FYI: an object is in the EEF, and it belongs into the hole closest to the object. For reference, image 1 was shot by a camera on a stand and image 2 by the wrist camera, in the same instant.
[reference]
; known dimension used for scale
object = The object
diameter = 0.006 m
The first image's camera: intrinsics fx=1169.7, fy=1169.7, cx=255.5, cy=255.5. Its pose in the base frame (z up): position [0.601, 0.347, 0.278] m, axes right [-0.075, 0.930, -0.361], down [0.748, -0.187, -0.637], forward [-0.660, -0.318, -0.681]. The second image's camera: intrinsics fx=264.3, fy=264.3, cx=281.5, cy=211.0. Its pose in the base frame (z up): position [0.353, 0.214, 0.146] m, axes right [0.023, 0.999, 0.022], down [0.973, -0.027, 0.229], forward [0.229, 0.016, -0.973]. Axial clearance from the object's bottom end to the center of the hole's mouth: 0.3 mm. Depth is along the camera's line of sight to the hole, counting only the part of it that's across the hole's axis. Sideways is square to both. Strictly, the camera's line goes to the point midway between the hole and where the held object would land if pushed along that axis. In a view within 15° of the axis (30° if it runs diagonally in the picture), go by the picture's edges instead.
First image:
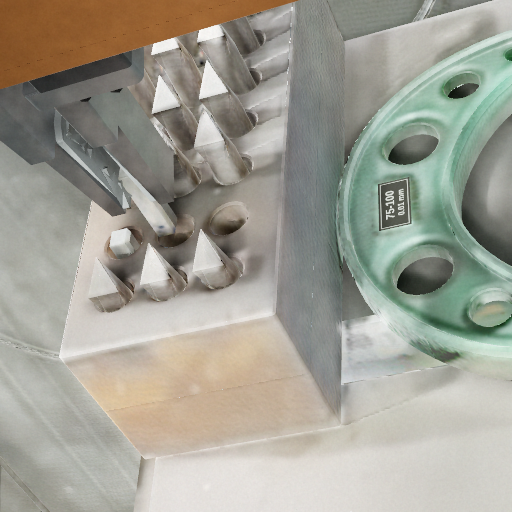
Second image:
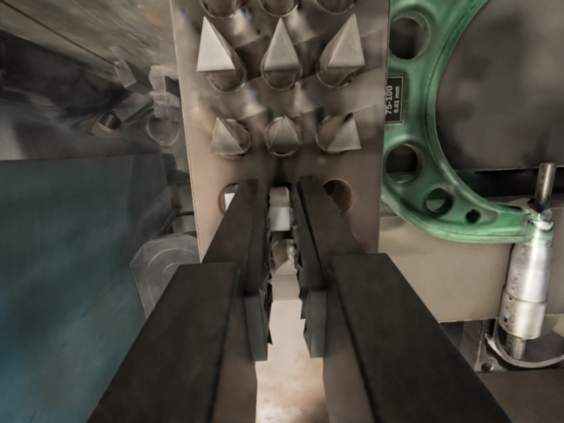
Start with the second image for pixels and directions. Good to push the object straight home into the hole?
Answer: Not yet. Tilt the object's back end 3° up in the image, pivoting on its leading end. Move the object 2.1 mm right. Then push it straight in.
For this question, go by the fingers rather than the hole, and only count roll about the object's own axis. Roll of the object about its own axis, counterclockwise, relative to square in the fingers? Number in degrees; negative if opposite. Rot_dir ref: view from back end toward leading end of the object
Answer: -1
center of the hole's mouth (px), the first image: [175, 230]
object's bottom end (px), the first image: [169, 227]
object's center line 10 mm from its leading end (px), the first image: [154, 206]
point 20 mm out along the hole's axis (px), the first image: [146, 184]
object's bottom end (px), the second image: [279, 195]
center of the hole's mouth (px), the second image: [285, 199]
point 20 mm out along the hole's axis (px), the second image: [288, 213]
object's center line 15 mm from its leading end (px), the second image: [280, 206]
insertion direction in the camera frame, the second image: [-0.02, -0.23, 0.97]
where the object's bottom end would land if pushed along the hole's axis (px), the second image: [279, 195]
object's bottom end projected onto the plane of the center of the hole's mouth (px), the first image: [169, 227]
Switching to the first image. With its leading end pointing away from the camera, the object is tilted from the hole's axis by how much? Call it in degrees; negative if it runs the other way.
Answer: 2
